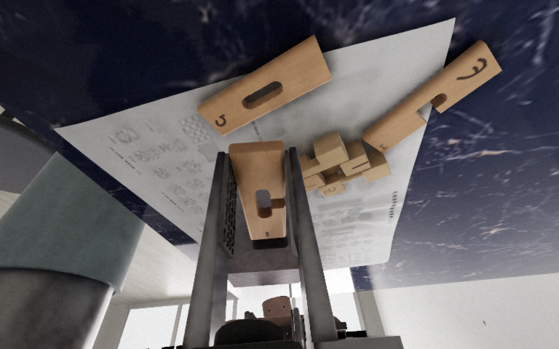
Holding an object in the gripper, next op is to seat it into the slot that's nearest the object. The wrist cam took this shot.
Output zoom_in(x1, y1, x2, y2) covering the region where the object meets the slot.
zoom_in(170, 120, 340, 290)
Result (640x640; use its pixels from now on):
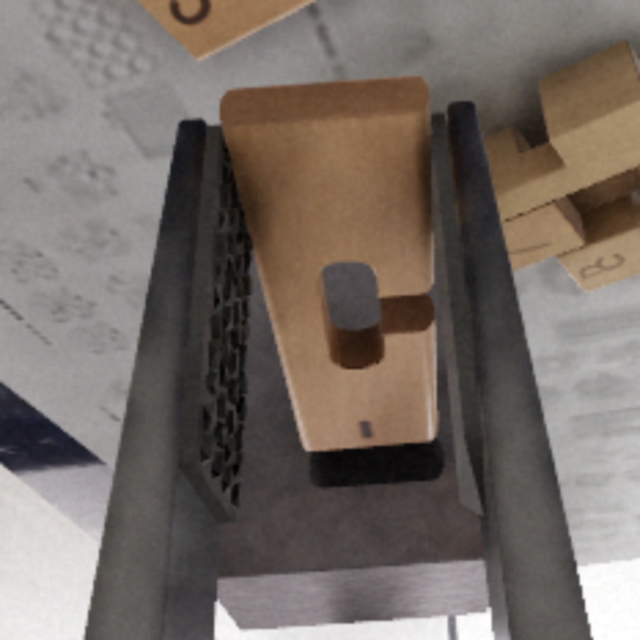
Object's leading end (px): (369, 428)
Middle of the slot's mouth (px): (376, 461)
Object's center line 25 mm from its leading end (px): (360, 362)
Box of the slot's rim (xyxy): [309, 435, 444, 488]
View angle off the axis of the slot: 25 degrees
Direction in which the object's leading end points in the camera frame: [0.03, 0.70, 0.72]
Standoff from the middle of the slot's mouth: 17.2 mm
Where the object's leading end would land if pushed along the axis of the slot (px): (376, 462)
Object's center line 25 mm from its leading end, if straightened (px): (356, 370)
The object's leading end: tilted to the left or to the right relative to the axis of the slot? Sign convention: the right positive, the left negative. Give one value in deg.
-2
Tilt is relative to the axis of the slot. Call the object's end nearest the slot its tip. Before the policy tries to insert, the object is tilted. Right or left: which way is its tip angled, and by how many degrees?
Left, 2 degrees
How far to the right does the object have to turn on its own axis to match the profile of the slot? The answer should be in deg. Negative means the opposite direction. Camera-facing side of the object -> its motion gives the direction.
-2
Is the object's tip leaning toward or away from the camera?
It's leaning toward the camera.
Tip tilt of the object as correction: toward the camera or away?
As correction, the tip should be tilted 3° away from the camera.
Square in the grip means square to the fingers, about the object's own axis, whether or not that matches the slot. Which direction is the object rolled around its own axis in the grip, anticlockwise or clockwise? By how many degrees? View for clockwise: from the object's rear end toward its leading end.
1 degree anticlockwise
